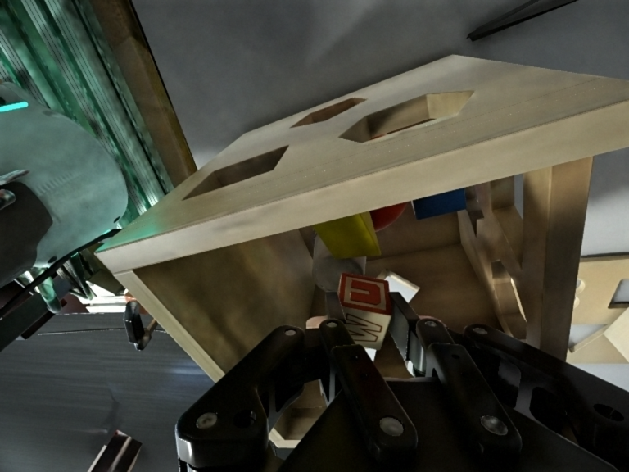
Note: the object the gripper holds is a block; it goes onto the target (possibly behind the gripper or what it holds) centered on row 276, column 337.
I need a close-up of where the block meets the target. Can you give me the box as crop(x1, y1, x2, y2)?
crop(300, 210, 460, 370)
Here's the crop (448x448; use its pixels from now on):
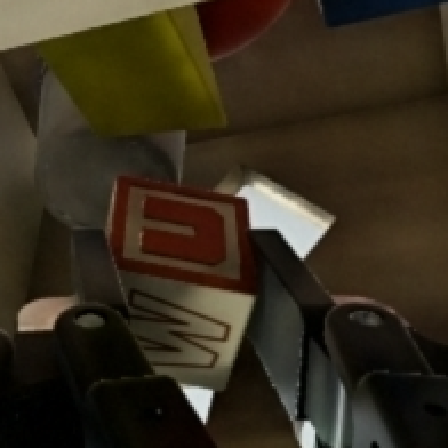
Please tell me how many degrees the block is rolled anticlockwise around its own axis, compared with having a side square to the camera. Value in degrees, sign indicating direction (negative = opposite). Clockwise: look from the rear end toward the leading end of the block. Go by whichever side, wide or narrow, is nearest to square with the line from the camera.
-10
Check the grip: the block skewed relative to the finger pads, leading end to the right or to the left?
Right
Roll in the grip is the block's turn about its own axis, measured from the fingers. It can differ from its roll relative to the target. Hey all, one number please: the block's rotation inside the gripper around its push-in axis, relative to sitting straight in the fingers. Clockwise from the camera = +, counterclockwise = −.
5°
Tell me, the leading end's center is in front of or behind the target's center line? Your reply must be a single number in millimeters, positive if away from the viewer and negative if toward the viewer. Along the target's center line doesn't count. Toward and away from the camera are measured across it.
-0.7
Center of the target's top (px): (105, 185)
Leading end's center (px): (169, 233)
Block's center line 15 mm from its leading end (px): (169, 279)
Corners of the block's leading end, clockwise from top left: (117, 171), (249, 195), (219, 290), (97, 267)
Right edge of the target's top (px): (180, 191)
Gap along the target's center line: 15.6 mm
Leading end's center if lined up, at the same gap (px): (100, 230)
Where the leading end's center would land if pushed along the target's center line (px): (170, 188)
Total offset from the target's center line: 16.3 mm
